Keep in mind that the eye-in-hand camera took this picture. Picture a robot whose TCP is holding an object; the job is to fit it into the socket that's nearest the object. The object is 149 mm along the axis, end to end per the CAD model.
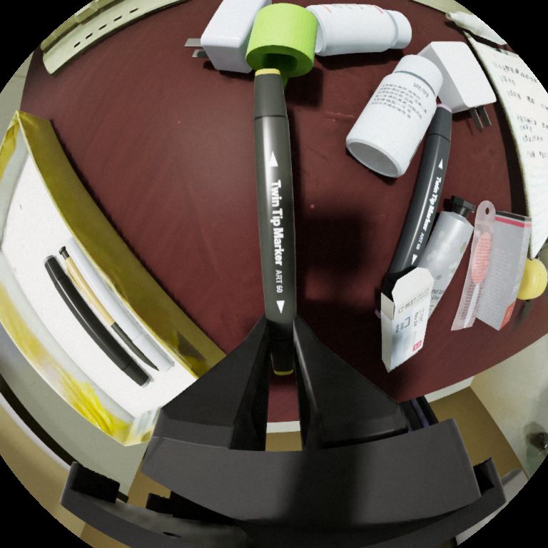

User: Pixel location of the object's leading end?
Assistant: [267, 73]

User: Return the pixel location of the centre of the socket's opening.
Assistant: [279, 62]

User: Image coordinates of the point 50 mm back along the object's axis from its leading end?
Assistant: [274, 176]

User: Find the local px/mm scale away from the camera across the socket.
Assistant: 1.1

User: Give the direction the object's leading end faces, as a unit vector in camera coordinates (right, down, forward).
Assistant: [-0.06, -0.95, -0.32]

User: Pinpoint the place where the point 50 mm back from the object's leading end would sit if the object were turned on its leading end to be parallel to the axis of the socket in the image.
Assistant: [252, 176]

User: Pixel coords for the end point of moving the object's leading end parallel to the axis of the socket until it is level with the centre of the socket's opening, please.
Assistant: [269, 65]

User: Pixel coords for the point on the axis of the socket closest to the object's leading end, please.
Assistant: [277, 71]

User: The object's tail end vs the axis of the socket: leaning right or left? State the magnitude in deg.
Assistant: right, 10°

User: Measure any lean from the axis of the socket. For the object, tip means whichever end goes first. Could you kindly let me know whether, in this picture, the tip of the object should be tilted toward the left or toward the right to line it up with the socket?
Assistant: The tip should be tilted toward the right.

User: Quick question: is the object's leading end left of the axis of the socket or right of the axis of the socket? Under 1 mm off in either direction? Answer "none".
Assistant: left

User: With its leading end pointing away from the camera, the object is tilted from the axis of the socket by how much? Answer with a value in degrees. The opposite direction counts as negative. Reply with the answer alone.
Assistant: 2

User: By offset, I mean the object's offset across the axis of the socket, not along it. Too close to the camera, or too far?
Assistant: Too far.

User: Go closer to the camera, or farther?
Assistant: Closer.

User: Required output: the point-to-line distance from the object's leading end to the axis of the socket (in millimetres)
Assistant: 5.7 mm
